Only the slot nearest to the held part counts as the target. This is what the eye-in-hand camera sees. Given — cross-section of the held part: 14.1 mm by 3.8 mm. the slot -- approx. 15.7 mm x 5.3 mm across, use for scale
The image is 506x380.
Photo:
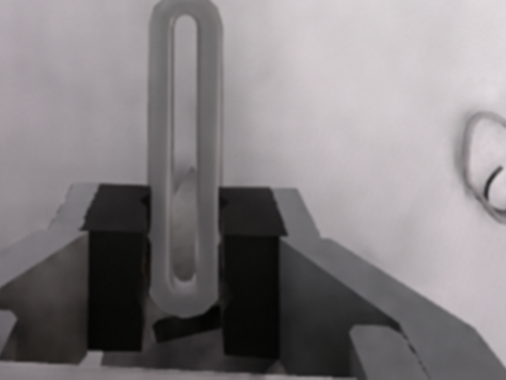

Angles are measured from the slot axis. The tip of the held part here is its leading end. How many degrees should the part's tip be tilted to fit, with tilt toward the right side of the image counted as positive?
16°
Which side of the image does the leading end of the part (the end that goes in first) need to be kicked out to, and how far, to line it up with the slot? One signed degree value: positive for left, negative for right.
-16°
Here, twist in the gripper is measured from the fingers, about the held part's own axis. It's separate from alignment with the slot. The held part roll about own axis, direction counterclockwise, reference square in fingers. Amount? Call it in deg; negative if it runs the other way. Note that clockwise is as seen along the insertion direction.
1
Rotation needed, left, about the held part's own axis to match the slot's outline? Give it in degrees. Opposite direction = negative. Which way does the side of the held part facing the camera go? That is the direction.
1
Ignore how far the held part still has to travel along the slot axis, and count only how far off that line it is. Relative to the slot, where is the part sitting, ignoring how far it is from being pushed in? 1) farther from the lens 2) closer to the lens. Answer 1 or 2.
2
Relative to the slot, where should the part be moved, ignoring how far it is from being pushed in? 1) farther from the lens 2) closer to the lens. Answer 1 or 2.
1
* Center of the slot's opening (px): (191, 323)
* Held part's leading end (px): (184, 313)
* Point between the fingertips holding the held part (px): (184, 219)
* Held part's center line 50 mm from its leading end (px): (185, 41)
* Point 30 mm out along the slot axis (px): (148, 167)
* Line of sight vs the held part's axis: 53°
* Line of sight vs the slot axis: 52°
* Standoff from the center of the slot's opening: 3.2 mm
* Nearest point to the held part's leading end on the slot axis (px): (186, 306)
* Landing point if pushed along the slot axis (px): (188, 330)
